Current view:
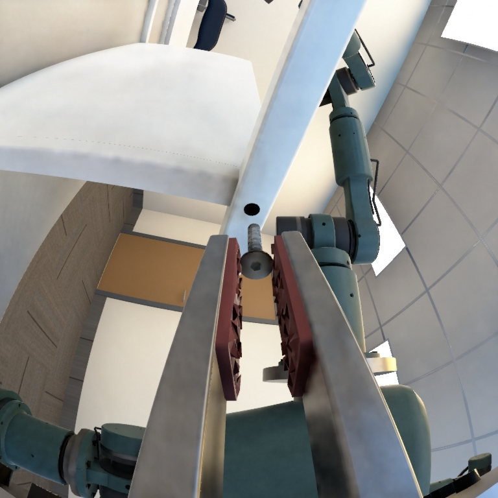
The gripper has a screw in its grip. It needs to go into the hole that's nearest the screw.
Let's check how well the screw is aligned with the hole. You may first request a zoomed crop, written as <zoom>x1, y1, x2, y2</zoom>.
<zoom>190, 150, 330, 290</zoom>
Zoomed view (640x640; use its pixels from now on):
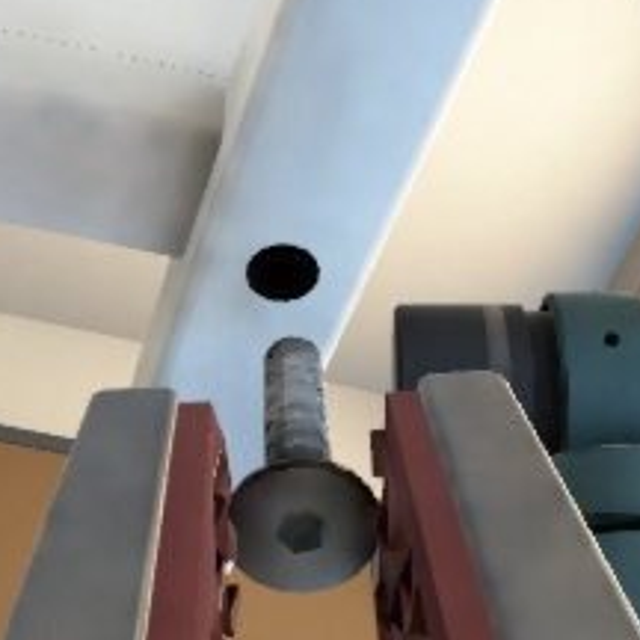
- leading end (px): [292, 359]
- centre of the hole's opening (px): [282, 273]
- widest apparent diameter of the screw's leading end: 58 px
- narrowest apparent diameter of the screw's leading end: 51 px
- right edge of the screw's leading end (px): [321, 358]
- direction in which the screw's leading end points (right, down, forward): [-0.01, -0.50, 0.87]

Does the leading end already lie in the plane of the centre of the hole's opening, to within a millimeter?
no
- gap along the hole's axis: 0.0074 m
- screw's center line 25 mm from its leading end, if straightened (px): [302, 608]
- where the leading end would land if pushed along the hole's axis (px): [290, 302]

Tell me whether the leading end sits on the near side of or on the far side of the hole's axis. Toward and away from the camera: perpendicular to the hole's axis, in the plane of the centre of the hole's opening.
far side

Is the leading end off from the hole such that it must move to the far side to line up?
no

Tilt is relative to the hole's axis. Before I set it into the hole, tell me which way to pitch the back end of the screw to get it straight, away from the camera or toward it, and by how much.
Away from the camera by 18°

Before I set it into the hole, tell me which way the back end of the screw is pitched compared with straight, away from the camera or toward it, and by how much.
Toward the camera by 18°

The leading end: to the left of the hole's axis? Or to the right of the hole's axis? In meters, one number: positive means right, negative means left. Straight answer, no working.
+0.0006
